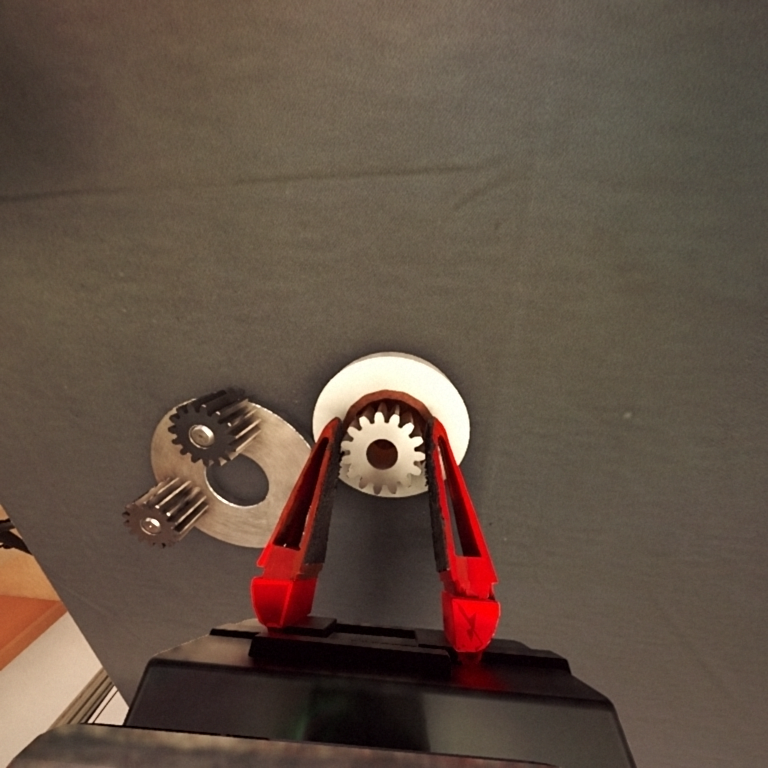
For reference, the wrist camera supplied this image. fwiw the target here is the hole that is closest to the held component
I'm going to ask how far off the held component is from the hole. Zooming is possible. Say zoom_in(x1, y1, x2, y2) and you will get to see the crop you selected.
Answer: zoom_in(310, 310, 480, 480)
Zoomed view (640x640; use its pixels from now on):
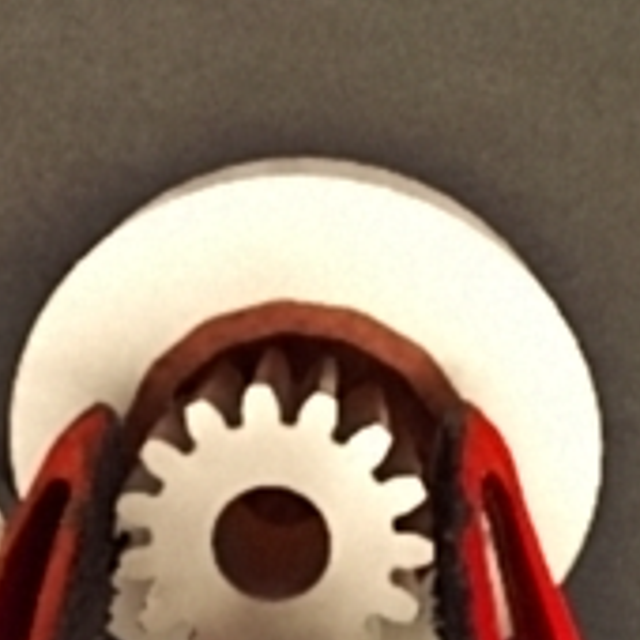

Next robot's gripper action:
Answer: Swing the held component's tail end 11° further from the camera, pivoting on its leading end. Then slide it straight in.

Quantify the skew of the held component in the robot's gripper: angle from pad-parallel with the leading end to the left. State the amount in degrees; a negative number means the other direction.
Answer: 0
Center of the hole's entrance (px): (297, 469)
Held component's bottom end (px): (283, 479)
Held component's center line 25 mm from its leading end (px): (271, 542)
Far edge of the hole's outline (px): (281, 592)
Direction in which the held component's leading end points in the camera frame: [0.07, -0.10, 0.99]
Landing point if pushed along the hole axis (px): (286, 463)
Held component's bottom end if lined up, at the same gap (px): (295, 485)
